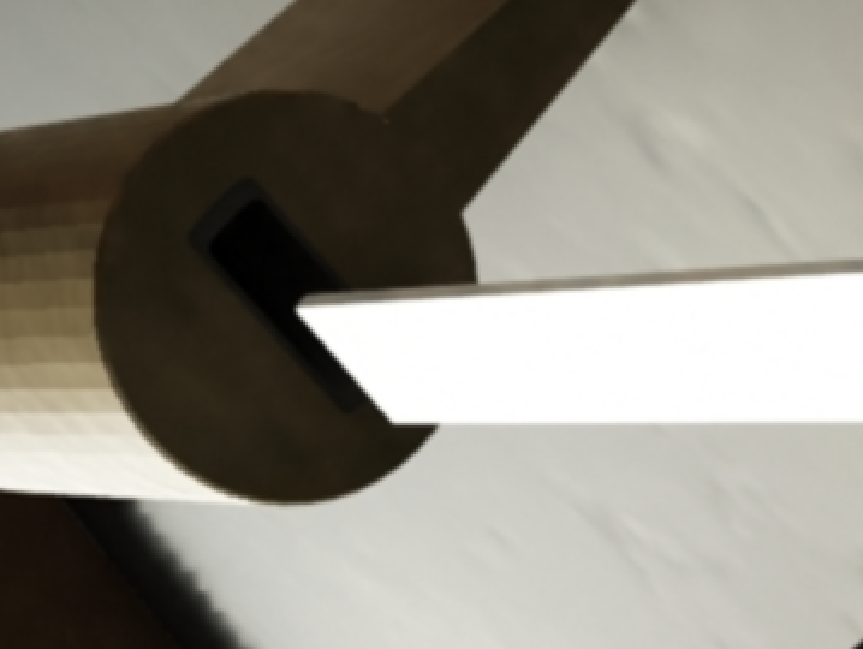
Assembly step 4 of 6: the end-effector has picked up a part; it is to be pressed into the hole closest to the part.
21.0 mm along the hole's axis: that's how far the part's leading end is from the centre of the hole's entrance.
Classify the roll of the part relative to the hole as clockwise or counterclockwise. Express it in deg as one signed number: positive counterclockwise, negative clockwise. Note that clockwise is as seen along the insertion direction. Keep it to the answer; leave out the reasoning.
-1
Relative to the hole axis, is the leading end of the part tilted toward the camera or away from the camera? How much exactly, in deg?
Toward, 1°
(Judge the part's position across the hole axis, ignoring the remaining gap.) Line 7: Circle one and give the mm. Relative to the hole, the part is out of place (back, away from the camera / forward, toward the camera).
Forward, toward the camera, 6 mm
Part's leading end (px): x=353, y=359
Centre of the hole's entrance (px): x=298, y=296
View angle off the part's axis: 30°
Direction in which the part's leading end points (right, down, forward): [-0.70, 0.03, 0.71]
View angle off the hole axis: 28°
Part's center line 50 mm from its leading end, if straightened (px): x=683, y=353
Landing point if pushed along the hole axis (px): x=240, y=361
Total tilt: 1°
